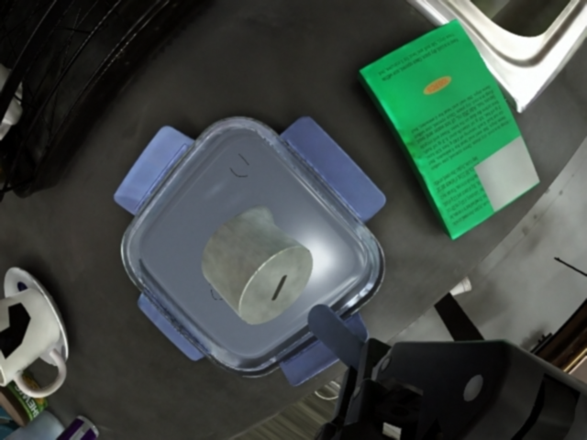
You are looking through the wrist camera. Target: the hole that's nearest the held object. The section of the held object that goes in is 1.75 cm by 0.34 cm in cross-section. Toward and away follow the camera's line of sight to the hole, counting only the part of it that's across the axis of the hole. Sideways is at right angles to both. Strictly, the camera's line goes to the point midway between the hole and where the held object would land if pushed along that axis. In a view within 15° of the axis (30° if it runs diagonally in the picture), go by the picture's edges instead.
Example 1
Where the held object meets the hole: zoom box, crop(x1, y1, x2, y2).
crop(240, 250, 370, 380)
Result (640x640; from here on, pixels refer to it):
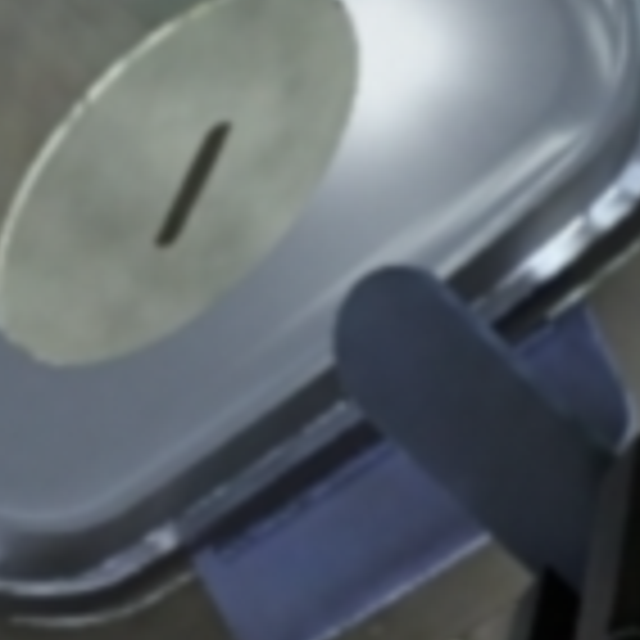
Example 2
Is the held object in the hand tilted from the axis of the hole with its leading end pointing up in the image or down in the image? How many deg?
up, 3.0 degrees
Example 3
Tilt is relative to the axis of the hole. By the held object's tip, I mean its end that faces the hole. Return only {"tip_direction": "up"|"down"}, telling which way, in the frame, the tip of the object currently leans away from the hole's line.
{"tip_direction": "up"}
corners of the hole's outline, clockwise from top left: [212, 123], [234, 121], [174, 244], [151, 248]
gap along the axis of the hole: 25.2 mm
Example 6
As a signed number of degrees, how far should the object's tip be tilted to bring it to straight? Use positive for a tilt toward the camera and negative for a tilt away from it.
+5.1°
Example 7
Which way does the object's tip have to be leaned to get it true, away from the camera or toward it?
Toward
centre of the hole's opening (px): [192, 185]
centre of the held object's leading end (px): [349, 297]
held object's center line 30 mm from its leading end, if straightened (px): [558, 469]
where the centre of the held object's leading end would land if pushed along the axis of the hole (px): [196, 165]
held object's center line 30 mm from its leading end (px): [543, 477]
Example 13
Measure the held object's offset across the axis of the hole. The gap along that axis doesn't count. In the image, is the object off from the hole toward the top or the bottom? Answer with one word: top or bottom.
top
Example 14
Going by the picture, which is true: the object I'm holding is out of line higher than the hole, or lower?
higher
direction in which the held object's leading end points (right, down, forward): [-0.61, -0.45, 0.65]
